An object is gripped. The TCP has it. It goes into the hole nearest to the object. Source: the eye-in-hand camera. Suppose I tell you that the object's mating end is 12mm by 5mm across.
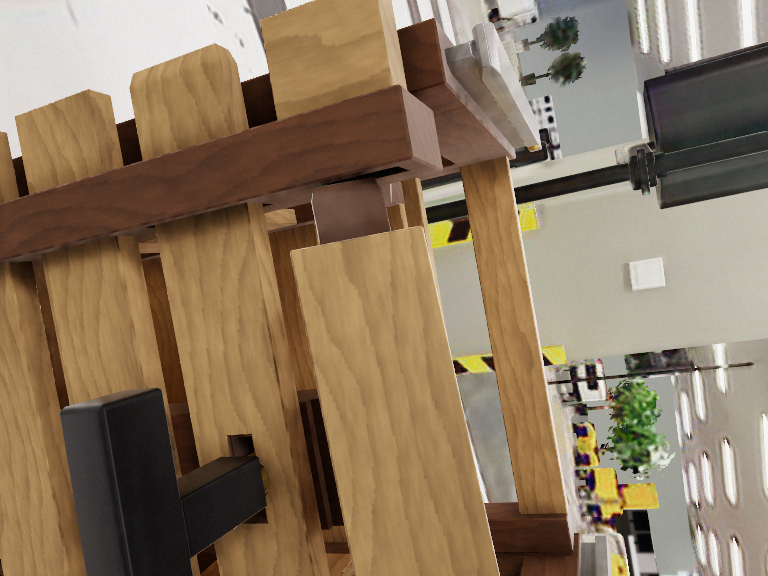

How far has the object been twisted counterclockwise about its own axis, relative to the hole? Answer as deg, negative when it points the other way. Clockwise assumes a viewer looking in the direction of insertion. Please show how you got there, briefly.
Across its leading end, its midline runs from (310, 190) to (376, 178)
Matched to the hole, that would run from (314, 194) to (373, 174)
So it's rolled about 26° clockwise
Answer: -26
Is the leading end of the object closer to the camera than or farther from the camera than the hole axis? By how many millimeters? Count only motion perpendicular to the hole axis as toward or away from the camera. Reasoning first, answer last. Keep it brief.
Leading end at (343, 184), hole at (362, 178)
Gap along the axis ≈ 1.0 mm
Pushed straight in, it lands at (342, 178)
Its miss has a component of 3.4 px closer to the camera
Scale that way ≈ 0.99 px/mm
Offset = 3.4 / 0.99 = 3.4 mm
Answer: Closer, 3.4 mm
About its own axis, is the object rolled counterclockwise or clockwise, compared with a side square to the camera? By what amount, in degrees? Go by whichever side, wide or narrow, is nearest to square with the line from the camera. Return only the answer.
Clockwise, 4°
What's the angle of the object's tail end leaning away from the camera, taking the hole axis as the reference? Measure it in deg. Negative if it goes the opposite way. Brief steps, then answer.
If it were straight, the object would be seen about 81° from end-on
It's seen about 74° from end-on
Its tail end leans 81 - 74 = 7° closer to the camera, so its leading end points farther from the camera
Answer: -7
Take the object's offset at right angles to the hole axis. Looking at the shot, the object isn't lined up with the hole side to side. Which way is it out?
Left
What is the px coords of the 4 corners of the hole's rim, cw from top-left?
(318, 186), (395, 167), (405, 171), (332, 188)
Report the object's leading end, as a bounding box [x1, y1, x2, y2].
[310, 174, 377, 194]
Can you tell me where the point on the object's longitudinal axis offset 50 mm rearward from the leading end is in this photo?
(405, 478)
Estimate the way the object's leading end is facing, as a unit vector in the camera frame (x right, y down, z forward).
[-0.21, -0.97, 0.09]
